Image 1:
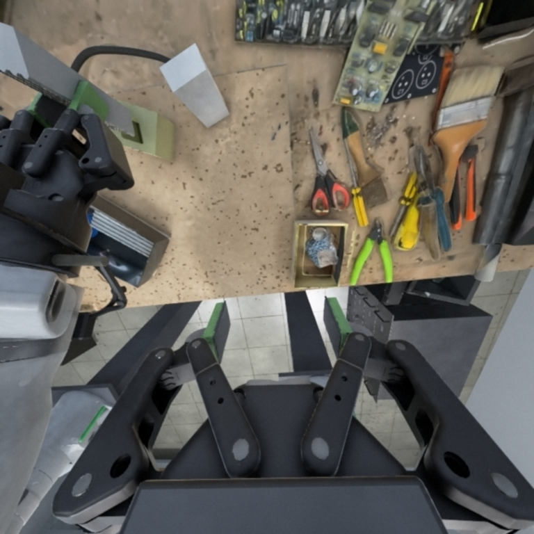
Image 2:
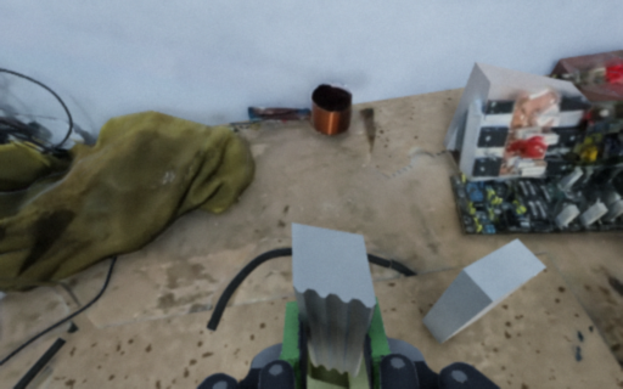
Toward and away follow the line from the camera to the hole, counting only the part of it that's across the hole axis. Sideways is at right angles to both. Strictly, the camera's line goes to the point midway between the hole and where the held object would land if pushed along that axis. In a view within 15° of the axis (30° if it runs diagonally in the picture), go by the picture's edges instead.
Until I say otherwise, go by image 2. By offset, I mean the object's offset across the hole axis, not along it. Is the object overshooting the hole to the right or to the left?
right

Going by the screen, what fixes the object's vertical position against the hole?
Bring it lower

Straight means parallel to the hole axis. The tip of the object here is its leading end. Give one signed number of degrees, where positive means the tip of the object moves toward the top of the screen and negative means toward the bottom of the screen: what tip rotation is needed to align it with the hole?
4.2

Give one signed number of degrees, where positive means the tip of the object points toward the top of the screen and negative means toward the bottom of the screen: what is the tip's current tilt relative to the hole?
-4.2
